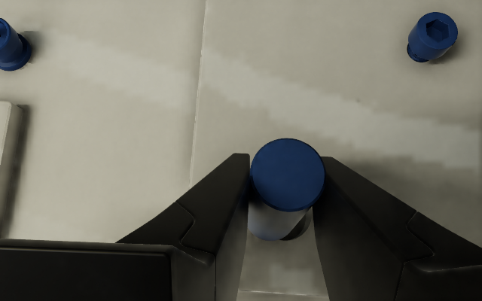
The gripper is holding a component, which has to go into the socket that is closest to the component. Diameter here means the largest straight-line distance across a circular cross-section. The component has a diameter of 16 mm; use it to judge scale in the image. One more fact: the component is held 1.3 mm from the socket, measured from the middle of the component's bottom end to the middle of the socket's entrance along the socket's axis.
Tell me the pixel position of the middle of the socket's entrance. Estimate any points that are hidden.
(284, 212)
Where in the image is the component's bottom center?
(269, 215)
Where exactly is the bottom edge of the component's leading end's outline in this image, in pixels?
(270, 241)
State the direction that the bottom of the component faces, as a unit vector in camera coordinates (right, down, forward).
[-0.02, 0.31, 0.95]
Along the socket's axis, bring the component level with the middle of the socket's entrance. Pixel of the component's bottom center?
(269, 215)
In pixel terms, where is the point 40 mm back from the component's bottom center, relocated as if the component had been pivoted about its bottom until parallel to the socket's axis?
(280, 198)
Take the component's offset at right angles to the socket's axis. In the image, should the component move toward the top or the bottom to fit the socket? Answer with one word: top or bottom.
top
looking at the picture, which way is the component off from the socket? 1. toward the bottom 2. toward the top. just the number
1
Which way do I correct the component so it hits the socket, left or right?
right
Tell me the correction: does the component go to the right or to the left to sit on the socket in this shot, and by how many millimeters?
To the right, 4.8 millimeters
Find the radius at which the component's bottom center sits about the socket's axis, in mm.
4.9 mm
